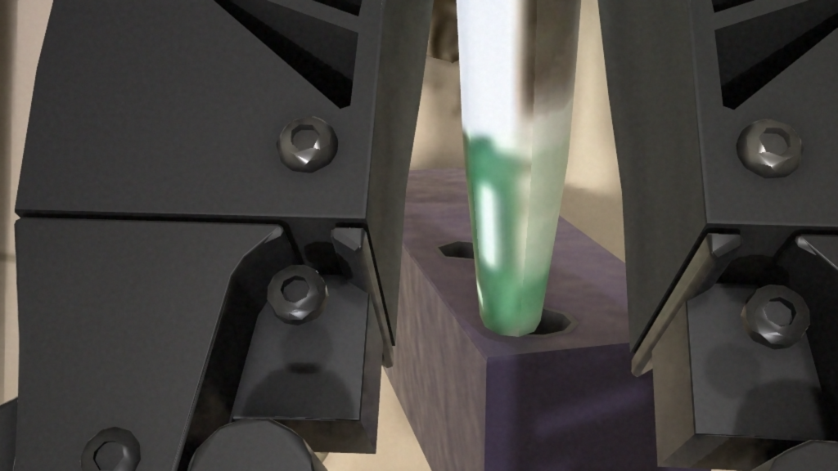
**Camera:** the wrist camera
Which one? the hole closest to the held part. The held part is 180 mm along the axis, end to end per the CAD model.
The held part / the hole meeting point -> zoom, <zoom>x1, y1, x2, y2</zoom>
<zoom>350, 50, 690, 390</zoom>
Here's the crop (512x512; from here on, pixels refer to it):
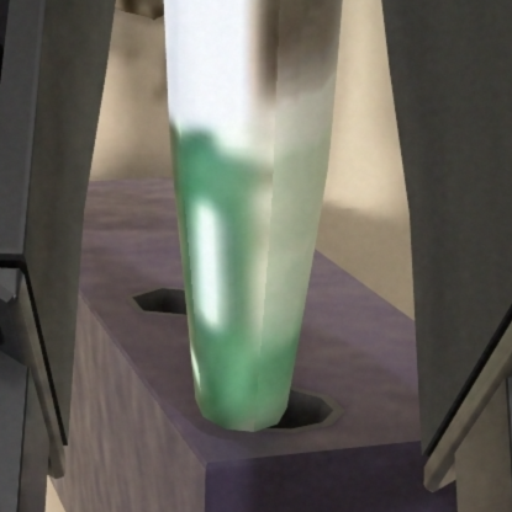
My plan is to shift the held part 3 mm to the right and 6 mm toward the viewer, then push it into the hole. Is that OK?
No. That move goes the wrong way. Swing the held part's tail end 23.4 degrees away from the viewer, pivoting on its leading end. Move the held part 3 mm to the right and 6 mm away from the viewer. Then push it straight in.
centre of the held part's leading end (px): (241, 407)
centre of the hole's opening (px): (272, 408)
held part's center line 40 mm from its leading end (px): (249, 71)
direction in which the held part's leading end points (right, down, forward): [0.05, 0.76, 0.65]
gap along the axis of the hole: 2 mm
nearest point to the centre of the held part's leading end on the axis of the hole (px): (273, 386)
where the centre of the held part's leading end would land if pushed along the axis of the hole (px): (240, 429)
